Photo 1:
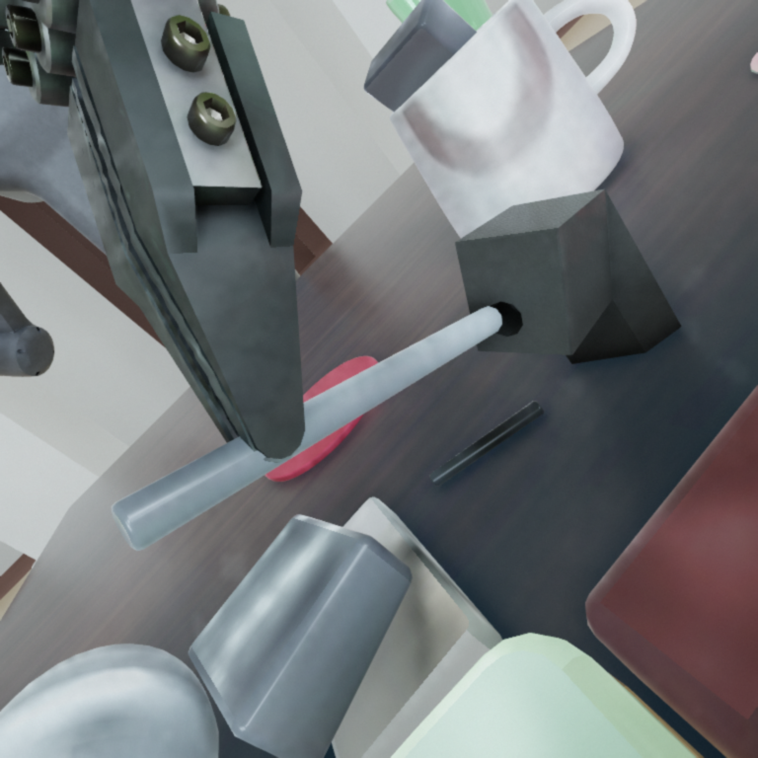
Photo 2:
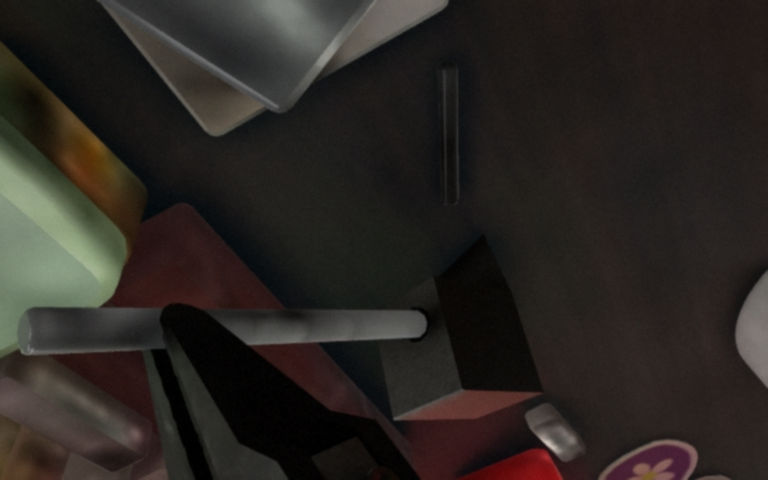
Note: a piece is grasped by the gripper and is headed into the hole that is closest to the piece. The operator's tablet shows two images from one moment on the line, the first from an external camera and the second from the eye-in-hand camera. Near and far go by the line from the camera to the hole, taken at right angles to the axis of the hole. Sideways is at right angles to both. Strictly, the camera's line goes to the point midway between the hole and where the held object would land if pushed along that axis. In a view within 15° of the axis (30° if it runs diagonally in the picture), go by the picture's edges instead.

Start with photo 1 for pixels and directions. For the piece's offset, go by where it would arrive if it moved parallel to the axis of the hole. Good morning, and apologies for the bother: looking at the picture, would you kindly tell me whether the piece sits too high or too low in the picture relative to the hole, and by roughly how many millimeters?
Too high, by 2.2 mm
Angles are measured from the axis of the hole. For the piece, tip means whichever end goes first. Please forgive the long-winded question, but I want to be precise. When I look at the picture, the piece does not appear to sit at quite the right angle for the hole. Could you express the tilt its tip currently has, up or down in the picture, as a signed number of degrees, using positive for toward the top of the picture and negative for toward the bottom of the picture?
-8°
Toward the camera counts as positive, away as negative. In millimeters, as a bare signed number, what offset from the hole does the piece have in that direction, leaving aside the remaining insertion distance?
-1.0
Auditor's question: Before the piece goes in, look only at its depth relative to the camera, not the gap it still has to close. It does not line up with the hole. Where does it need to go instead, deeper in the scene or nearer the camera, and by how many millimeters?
Nearer the camera, 1.0 mm
